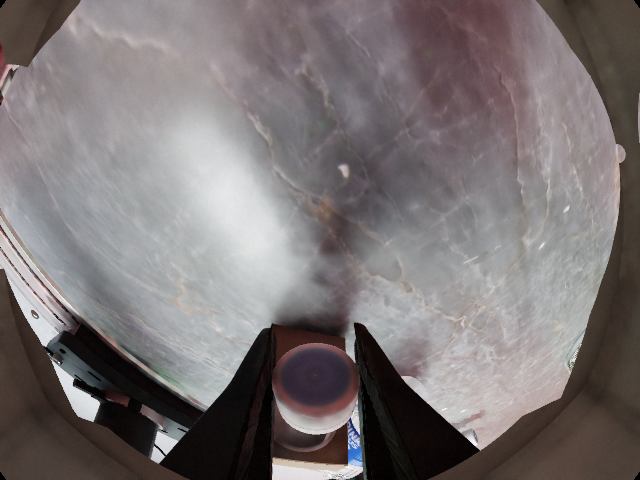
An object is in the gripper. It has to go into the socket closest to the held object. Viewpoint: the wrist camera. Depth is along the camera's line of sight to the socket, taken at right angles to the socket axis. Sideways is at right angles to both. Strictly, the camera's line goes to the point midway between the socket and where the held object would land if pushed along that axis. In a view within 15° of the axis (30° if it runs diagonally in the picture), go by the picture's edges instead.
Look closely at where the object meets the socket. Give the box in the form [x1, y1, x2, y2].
[210, 310, 380, 480]
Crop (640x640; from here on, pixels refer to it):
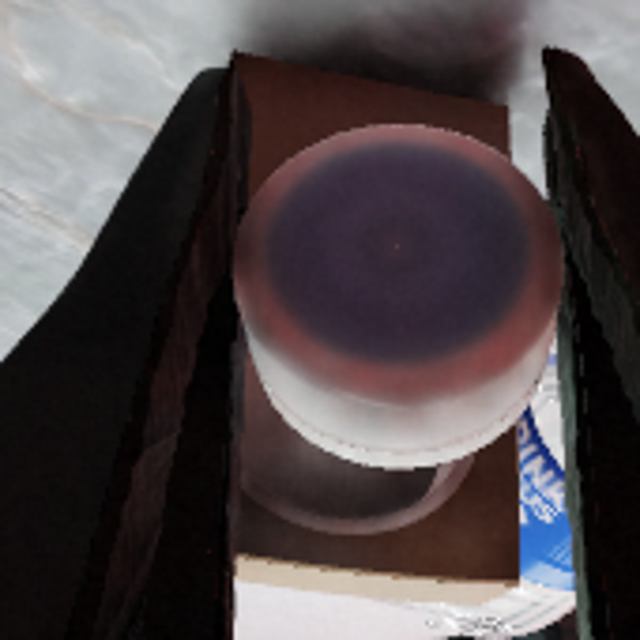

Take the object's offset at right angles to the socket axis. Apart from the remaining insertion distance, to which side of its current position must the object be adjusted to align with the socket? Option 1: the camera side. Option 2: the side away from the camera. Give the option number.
2

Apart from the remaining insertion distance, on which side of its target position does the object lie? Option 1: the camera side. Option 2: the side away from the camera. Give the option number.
1

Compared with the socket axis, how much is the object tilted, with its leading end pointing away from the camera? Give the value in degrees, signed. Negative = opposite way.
8

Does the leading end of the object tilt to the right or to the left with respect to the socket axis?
right

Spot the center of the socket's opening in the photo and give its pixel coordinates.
[344, 404]

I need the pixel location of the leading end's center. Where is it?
[401, 334]

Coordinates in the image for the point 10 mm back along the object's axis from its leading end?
[399, 292]

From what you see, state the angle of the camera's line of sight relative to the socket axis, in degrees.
24°

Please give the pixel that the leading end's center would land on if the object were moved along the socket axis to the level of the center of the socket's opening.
[346, 419]
